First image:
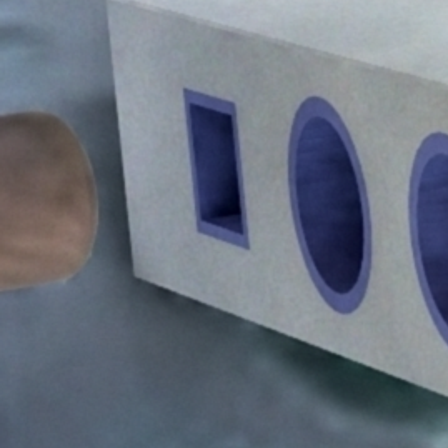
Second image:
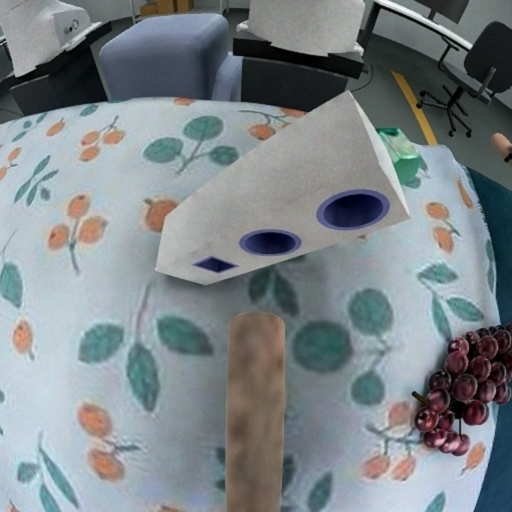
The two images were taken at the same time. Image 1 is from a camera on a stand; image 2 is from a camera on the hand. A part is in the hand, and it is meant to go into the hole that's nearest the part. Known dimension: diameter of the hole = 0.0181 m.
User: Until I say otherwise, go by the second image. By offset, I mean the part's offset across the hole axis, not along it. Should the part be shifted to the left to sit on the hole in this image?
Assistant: No

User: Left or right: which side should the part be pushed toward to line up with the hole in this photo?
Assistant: right

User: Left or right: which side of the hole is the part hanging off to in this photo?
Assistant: left

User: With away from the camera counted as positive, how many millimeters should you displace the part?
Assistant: 3.3 mm

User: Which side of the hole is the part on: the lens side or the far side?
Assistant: the lens side

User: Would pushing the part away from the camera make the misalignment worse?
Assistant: No
